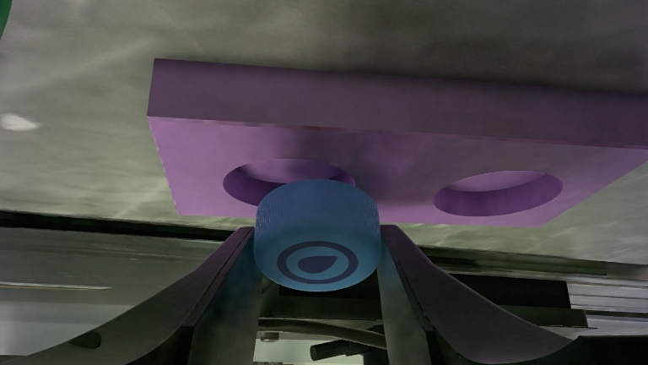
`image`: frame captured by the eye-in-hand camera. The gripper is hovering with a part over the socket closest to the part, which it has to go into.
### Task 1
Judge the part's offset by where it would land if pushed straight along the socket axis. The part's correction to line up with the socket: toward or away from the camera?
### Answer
Toward
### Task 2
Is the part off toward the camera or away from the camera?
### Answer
away from the camera
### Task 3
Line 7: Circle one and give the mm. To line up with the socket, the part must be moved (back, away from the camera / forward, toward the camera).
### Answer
Forward, toward the camera, 4.9 mm
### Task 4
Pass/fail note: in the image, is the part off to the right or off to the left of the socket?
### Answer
Off to the right
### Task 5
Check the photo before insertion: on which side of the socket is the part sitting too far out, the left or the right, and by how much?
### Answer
The right, 7.5 mm
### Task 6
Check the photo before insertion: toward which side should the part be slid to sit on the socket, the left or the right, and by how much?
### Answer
The left, 7.5 mm
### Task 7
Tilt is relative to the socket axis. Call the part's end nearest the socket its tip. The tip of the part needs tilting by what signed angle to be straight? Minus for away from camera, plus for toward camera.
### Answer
+17.2°
